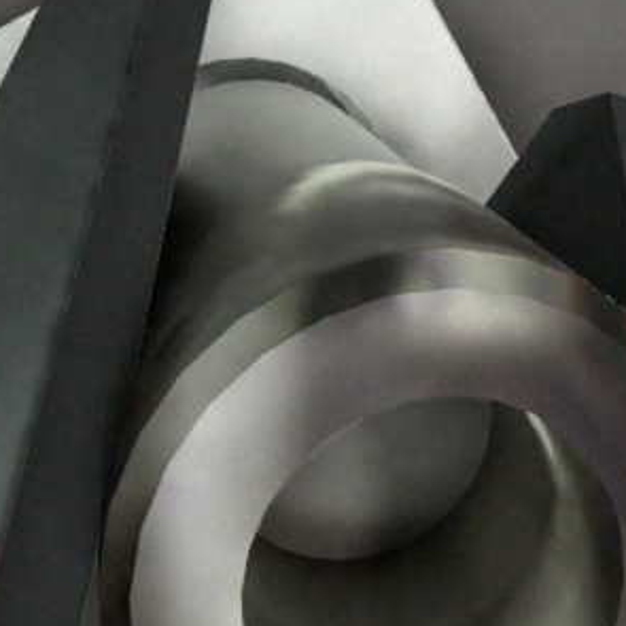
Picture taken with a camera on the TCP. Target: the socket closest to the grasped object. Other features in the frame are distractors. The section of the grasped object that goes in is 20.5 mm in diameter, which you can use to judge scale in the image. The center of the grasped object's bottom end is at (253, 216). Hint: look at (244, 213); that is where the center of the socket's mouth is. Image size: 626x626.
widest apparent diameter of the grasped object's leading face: 279 px
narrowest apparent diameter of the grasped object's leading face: 267 px
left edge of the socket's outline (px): (86, 216)
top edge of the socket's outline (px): (244, 56)
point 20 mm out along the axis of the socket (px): (276, 287)
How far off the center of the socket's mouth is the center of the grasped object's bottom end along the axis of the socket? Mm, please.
Hard to tell from nearly end-on: probably 0 to 6 mm. A look from the side would help.
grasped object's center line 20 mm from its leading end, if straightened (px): (287, 294)
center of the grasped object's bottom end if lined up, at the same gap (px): (246, 216)
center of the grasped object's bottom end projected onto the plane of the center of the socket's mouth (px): (251, 213)
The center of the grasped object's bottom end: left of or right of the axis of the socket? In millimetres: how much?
0 mm
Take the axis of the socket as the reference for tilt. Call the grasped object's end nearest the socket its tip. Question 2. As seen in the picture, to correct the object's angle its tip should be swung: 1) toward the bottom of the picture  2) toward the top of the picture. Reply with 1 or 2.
1
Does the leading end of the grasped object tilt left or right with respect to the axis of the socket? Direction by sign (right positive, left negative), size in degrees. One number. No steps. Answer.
-2.9
